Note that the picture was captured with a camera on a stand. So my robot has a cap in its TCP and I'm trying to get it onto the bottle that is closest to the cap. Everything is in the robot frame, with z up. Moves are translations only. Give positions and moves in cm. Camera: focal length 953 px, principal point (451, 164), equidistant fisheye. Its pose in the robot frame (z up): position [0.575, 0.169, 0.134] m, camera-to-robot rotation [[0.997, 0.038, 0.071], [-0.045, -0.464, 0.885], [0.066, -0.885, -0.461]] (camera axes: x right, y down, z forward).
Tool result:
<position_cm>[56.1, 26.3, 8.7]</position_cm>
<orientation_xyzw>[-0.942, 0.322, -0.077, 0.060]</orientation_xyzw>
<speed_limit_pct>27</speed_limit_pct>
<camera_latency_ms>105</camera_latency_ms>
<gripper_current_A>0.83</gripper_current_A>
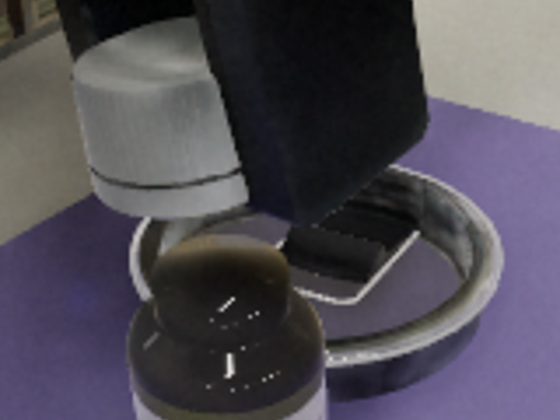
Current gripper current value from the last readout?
0.83 A
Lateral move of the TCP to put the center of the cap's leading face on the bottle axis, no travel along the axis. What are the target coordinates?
[56.2, 26.6, 8.7]
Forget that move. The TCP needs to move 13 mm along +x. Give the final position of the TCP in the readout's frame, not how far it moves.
[57.4, 26.3, 8.7]
